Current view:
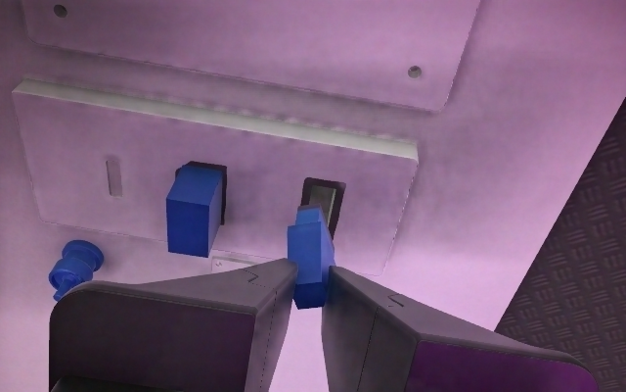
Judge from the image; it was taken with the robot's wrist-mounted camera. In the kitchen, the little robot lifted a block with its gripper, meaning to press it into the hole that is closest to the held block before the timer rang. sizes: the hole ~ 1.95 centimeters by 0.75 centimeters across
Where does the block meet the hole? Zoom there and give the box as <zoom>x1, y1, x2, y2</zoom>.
<zoom>210, 160, 400, 350</zoom>
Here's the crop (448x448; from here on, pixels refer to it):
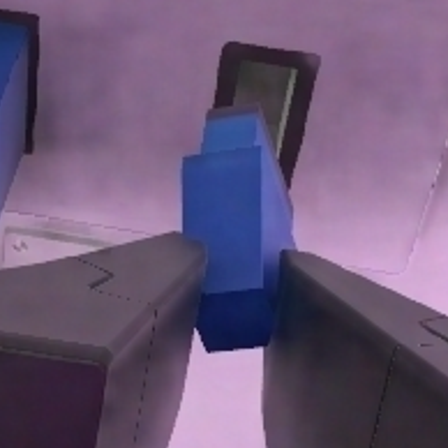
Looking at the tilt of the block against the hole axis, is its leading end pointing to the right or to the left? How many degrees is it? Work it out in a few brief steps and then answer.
Leading end at (251, 160)
20 mm back along its center line: (238, 280)
If it were straight, that would be at (237, 278)
The difference has a component of 1.9 px to the right
At about 8.84 px/mm, that's 1.9 / 8.84 = 0.2 mm
Its rear end leans asin(0.2 / 20) = 1° that way, so its leading end points to the left
So: Left, 1 deg
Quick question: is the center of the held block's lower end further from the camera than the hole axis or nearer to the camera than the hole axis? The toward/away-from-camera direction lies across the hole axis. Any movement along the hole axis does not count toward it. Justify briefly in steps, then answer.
Leading end at (251, 160), hole at (258, 121)
Gap along the axis ≈ 9.8 mm
Pushed straight in, it lands at (257, 110)
Its miss has a component of 10.3 px nearer to the camera
Scale that way ≈ 5.82 px/mm
Offset = 10.3 / 5.82 = 1.8 mm
So: Nearer
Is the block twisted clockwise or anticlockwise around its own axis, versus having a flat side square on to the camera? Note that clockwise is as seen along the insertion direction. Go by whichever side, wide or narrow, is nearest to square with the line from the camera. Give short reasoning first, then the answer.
Across its leading end, its midline runs from (226, 164) to (277, 157)
Square to the camera, that would run from (225, 157) to (277, 163)
So it's rolled about 19° anticlockwise
So: Anticlockwise
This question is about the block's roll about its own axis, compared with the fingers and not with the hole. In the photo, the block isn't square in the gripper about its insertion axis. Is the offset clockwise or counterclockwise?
Counterclockwise
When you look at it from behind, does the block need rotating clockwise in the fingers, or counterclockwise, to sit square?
clockwise
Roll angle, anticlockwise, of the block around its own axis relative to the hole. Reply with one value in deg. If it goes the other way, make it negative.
+23
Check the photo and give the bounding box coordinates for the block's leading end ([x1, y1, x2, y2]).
[206, 101, 293, 215]
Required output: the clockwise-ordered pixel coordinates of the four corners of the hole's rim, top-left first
(240, 58), (298, 68), (274, 179), (220, 170)
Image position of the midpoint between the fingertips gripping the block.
(245, 272)
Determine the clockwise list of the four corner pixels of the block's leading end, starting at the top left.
(206, 109), (259, 101), (293, 208), (244, 215)
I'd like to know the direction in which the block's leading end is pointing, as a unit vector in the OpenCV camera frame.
[0.08, -0.64, 0.77]
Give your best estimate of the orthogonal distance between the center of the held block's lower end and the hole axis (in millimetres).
1.8 mm
